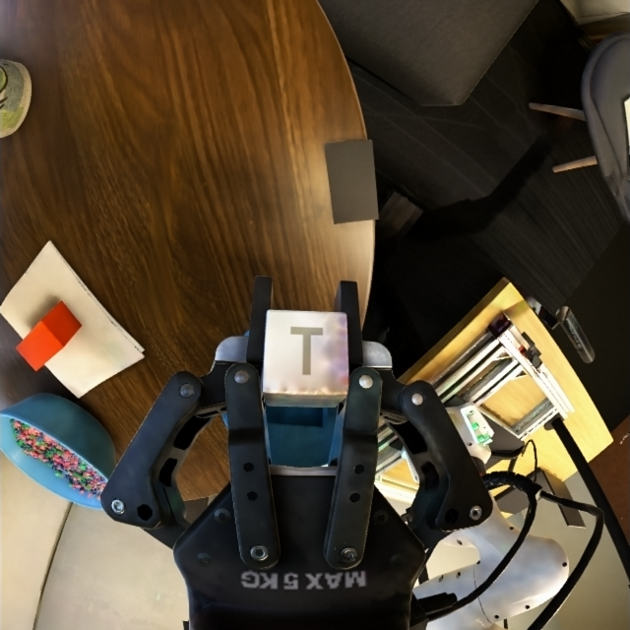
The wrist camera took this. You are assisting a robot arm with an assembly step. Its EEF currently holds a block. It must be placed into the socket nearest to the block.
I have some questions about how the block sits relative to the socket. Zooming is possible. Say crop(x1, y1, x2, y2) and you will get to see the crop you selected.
crop(210, 310, 380, 480)
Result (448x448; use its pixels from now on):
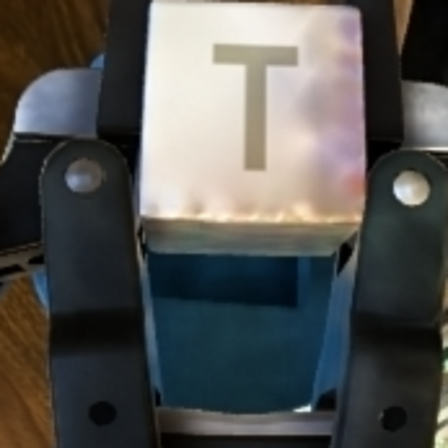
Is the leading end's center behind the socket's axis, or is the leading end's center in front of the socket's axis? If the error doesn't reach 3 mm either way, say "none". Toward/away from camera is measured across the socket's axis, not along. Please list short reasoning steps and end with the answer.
Leading end at (242, 163), socket at (227, 219)
Gap along the axis ≈ 21.2 mm
Pushed straight in, it lands at (230, 209)
Its miss has a component of 11.2 px away from the viewer
Scale that way ≈ 5.01 px/mm
Offset = 11.2 / 5.01 = 2.2 mm
Final answer: none
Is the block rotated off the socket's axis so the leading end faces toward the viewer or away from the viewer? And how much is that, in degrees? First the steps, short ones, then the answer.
Leading end at (242, 163)
20 mm back along its center line: (248, 128)
If it were straight, that would be at (256, 106)
The difference has a component of 22.5 px toward the viewer
At about 6.21 px/mm, that's 22.5 / 6.21 = 3.6 mm
Its tail end leans asin(3.6 / 20) = 10° that way, so its leading end points away from the viewer
Final answer: away, 10°
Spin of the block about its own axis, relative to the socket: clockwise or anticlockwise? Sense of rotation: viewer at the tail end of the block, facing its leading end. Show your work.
Across its leading end, its midline runs from (151, 160) to (331, 164)
Matched to the socket, that would run from (152, 155) to (331, 169)
So it's rolled about 3° anticlockwise
Final answer: anticlockwise
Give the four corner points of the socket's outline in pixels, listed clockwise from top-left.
(152, 135), (311, 149), (308, 308), (136, 295)
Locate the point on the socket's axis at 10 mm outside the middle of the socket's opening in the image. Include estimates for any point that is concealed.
(232, 200)
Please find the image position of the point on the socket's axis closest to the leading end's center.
(239, 175)
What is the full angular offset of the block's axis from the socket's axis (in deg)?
10°
